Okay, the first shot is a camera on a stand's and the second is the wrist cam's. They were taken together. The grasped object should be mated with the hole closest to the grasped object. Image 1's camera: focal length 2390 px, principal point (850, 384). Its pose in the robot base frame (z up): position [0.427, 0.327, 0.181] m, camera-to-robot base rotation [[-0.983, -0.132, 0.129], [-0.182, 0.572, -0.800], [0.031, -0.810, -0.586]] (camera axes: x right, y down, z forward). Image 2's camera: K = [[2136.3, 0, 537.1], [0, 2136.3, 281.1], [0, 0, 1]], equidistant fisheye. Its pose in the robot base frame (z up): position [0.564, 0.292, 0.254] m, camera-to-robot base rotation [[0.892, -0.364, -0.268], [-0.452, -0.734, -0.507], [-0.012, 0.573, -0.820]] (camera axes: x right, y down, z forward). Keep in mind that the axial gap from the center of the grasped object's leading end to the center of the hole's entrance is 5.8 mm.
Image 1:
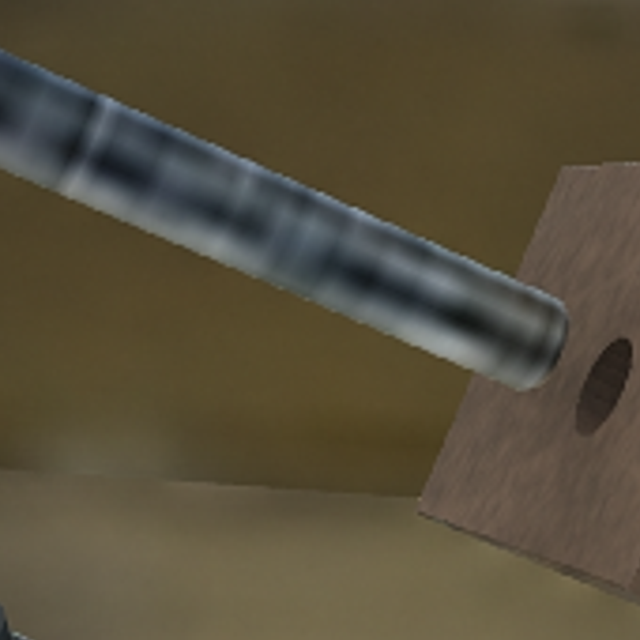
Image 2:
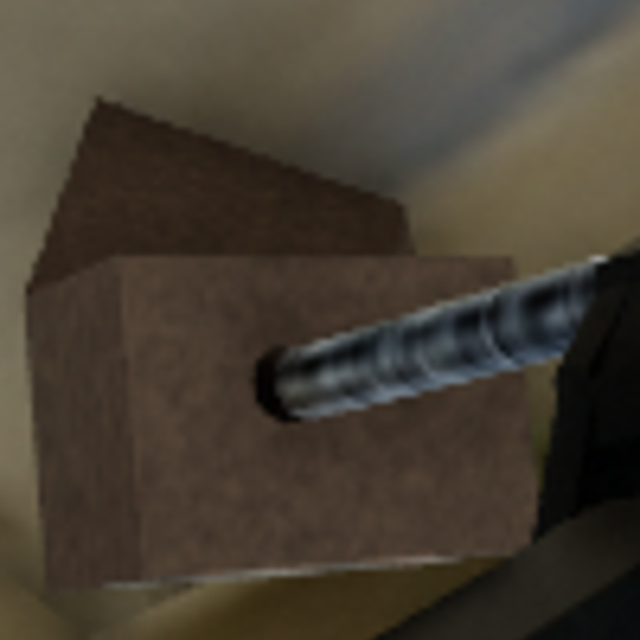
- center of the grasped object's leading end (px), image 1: (551, 350)
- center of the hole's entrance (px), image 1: (603, 386)
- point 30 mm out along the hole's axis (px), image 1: (261, 230)
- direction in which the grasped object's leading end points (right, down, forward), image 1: [0.84, 0.38, 0.38]
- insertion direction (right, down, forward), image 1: [0.81, 0.39, 0.44]
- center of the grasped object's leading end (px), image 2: (300, 384)
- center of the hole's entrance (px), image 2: (287, 384)
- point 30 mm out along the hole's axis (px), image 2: (431, 343)
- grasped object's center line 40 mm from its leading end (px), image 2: (529, 321)
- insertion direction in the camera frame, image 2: [-0.57, 0.18, 0.80]
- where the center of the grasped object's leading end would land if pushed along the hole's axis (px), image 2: (275, 391)
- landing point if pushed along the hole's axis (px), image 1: (613, 379)
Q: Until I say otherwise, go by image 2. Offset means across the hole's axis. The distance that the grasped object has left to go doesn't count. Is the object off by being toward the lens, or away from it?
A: Toward the lens, 1.7 mm.
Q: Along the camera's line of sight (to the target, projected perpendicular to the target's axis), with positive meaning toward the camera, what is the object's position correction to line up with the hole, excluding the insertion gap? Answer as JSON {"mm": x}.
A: {"mm": -1.7}
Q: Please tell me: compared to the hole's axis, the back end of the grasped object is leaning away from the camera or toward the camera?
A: away
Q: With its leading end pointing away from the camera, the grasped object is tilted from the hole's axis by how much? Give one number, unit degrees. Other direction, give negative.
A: -3.8
